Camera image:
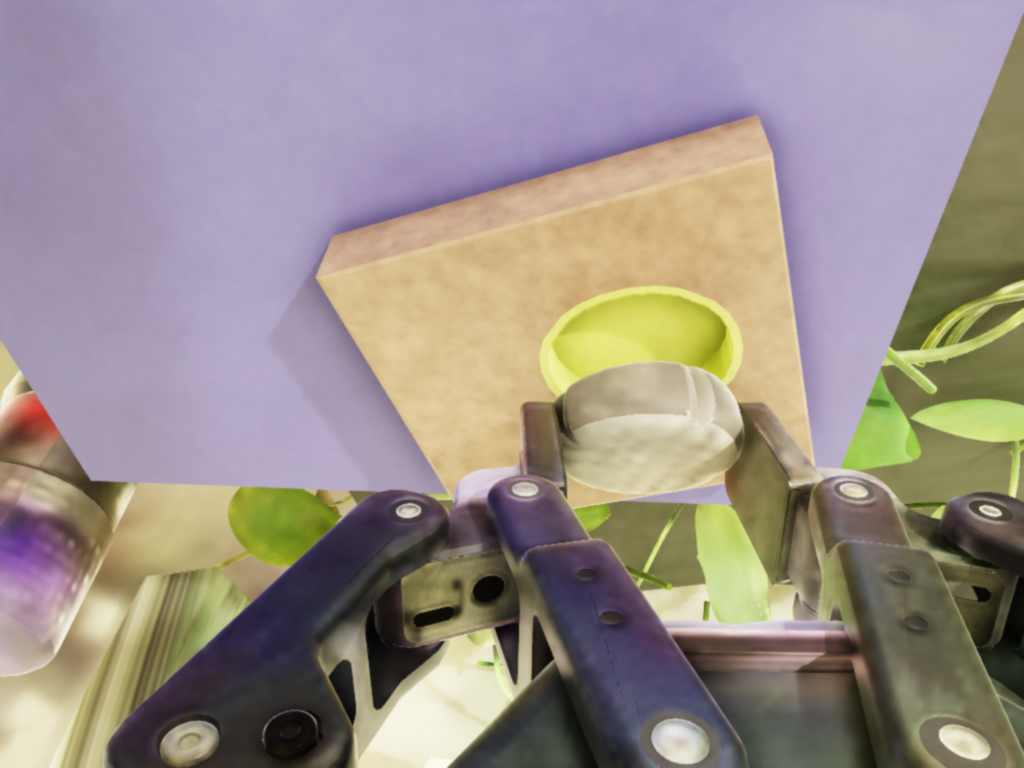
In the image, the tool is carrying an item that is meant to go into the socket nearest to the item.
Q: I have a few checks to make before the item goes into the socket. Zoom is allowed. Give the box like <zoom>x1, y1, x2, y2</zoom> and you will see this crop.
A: <zoom>490, 200, 810, 520</zoom>
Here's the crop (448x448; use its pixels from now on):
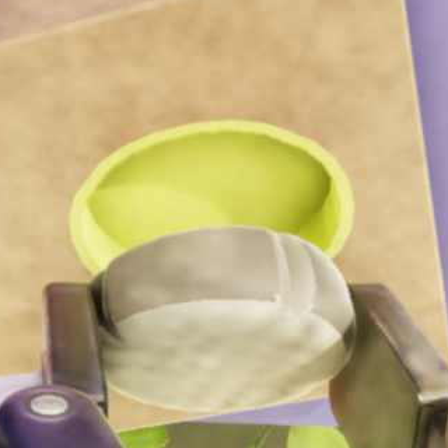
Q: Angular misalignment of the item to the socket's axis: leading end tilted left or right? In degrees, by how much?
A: 1° left
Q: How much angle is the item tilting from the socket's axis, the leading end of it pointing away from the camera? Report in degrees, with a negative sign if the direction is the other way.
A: -12
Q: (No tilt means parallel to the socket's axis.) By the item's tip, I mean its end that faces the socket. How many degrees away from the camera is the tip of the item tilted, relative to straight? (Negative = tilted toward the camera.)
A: -12°
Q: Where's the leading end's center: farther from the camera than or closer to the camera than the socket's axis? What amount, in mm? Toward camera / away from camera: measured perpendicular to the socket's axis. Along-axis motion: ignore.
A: 0.1 mm farther
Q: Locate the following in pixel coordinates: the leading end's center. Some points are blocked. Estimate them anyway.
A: [208, 281]
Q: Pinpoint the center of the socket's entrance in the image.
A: [209, 222]
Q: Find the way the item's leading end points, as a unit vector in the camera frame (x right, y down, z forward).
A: [0.00, -0.82, 0.58]
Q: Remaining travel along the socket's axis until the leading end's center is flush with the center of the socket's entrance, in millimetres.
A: 13.7 mm
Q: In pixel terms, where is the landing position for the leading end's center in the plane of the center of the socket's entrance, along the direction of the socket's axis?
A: [203, 223]
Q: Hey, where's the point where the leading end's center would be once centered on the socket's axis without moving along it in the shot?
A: [214, 280]
